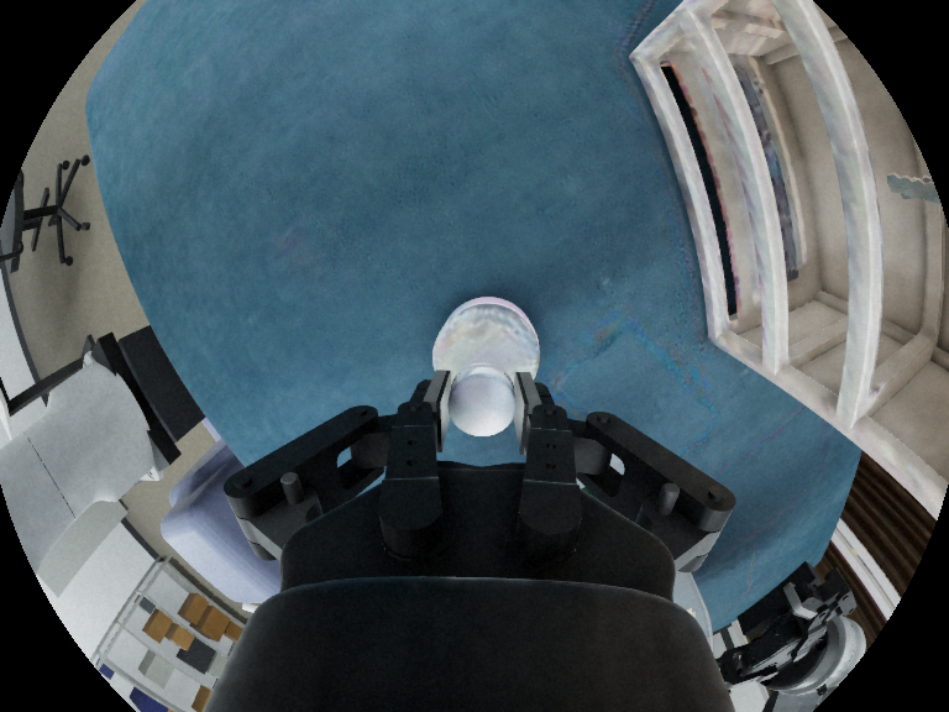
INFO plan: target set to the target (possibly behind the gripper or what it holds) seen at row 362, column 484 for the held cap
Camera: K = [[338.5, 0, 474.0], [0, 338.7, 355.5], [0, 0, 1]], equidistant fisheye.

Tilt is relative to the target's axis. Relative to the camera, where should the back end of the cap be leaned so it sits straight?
Away from the camera
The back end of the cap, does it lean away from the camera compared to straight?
No
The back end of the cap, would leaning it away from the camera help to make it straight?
Yes
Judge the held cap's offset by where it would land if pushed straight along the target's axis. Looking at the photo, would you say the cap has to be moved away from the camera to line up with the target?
No
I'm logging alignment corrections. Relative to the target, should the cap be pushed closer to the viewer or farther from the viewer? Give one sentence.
It should be pushed closer to the viewer.
